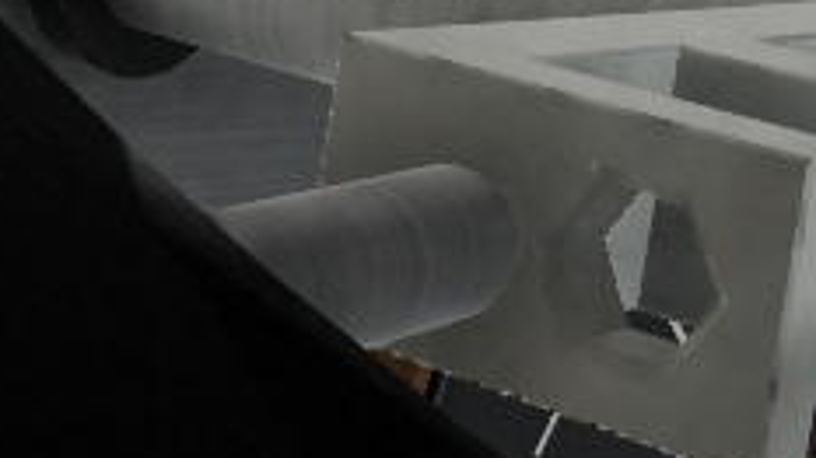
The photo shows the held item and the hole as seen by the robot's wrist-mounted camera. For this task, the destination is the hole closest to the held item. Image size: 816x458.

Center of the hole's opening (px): [626, 273]
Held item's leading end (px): [476, 234]
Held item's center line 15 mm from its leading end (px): [322, 273]
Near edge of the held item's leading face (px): [531, 222]
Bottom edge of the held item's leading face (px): [490, 297]
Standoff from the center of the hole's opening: 10 mm
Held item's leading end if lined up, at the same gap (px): [521, 296]
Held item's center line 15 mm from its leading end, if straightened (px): [298, 266]
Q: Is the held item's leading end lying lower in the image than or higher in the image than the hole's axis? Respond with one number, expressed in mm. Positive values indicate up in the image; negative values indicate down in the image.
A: 4
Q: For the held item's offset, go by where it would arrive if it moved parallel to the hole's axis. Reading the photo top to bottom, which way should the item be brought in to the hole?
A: Toward the bottom
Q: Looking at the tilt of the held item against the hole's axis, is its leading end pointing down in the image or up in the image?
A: Up
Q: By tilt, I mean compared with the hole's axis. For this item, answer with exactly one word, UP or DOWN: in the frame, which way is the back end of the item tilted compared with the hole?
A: DOWN
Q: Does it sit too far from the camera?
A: Yes.
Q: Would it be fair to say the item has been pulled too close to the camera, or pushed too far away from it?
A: pushed
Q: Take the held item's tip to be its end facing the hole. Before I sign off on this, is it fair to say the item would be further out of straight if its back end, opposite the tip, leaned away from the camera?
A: No
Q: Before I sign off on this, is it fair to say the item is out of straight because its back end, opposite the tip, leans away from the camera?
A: No
